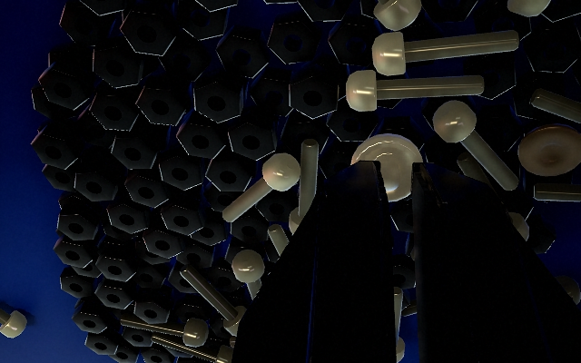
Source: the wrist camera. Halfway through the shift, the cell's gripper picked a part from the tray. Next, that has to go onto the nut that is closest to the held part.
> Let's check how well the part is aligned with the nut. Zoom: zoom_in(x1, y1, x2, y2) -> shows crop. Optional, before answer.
zoom_in(330, 100, 440, 210)
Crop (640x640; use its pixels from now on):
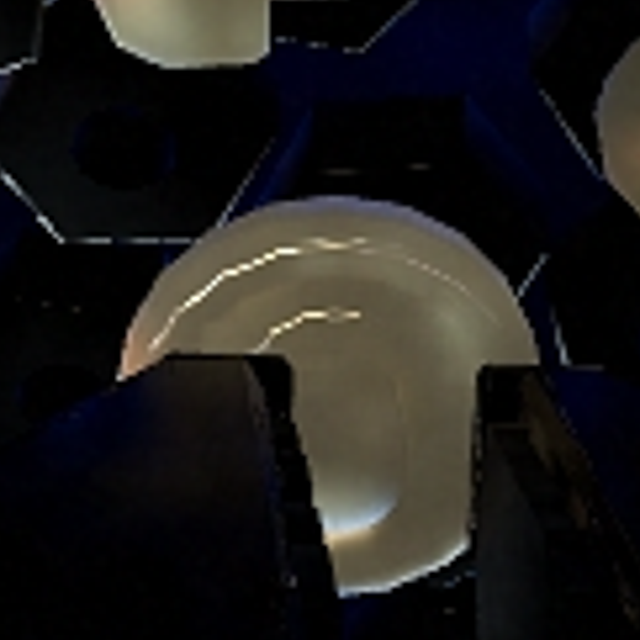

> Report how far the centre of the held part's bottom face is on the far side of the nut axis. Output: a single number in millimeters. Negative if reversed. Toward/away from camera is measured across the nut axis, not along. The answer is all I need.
0.7

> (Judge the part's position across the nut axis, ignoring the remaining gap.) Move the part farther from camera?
No

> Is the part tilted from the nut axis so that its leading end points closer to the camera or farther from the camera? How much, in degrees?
Farther, 14°

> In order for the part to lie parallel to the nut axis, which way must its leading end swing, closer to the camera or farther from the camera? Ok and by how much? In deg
Closer, 14°

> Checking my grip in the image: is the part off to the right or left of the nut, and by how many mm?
Left, 1.8 mm

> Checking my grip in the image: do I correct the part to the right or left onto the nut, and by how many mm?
Right, 1.8 mm

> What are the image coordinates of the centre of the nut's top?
(398, 268)

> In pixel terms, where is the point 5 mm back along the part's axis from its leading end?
(338, 469)

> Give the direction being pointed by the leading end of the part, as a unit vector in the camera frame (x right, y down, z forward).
[0.06, -0.46, 0.89]

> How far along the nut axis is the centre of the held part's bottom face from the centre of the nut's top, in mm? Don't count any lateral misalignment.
4.5 mm

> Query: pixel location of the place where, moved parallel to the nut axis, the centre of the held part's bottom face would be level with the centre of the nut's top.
(333, 285)
